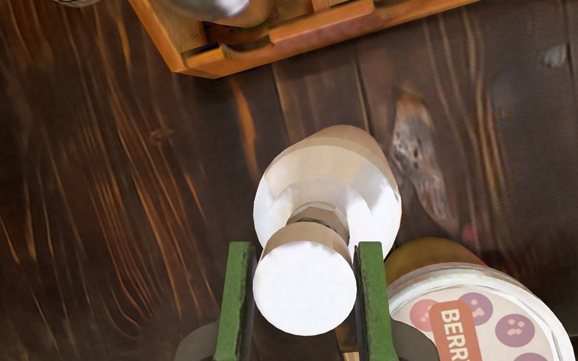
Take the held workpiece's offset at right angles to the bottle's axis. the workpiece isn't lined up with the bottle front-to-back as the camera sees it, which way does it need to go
forward, toward the camera
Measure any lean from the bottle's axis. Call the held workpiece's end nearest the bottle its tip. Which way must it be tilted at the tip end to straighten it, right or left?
right
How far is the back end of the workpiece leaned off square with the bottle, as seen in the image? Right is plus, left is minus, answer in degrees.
7°
